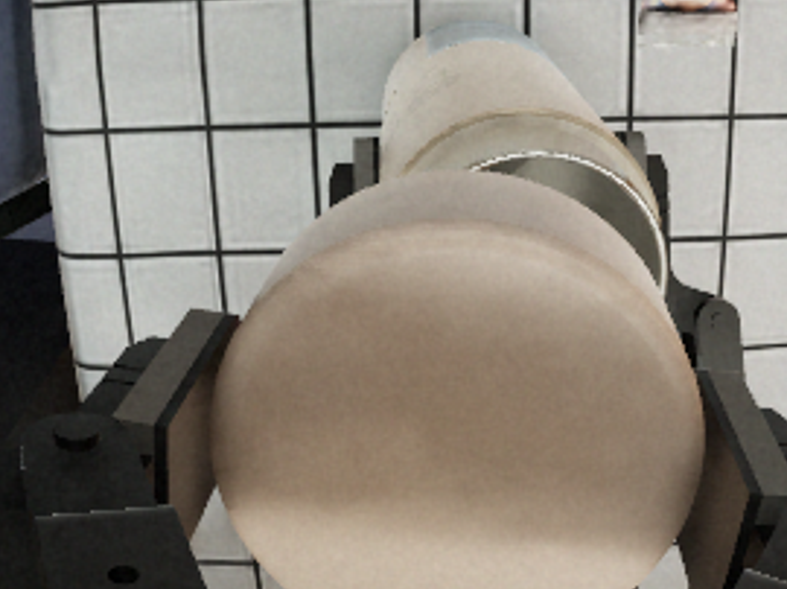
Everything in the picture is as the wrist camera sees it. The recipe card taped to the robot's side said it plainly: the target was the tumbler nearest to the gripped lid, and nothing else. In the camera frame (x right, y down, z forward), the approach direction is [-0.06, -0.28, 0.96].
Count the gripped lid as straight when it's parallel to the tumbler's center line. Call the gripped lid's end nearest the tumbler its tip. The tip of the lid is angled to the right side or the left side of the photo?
It is angled to the right side.
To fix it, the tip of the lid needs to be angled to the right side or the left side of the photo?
It needs to be angled to the left side.
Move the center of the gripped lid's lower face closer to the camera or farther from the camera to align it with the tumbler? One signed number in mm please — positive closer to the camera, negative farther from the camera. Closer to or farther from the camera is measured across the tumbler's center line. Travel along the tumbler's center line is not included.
-11.8
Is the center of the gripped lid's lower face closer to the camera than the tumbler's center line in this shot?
Yes
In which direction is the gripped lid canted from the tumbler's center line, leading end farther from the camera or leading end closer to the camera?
Farther
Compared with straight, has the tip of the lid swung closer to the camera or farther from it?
farther
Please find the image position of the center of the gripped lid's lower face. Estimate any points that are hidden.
[460, 378]
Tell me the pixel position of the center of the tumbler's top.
[533, 284]
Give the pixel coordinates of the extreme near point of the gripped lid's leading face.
[408, 173]
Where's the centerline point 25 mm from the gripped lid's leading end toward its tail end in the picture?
[454, 463]
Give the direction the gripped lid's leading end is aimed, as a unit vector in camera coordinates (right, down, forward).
[0.03, -0.25, 0.97]
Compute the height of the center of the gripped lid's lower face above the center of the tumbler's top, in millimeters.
55.8 mm
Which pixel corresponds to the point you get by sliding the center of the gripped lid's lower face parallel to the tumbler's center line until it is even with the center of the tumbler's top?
[443, 249]
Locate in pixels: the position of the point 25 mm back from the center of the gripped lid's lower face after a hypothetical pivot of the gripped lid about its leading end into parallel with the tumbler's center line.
[472, 468]
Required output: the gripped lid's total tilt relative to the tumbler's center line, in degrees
5 degrees
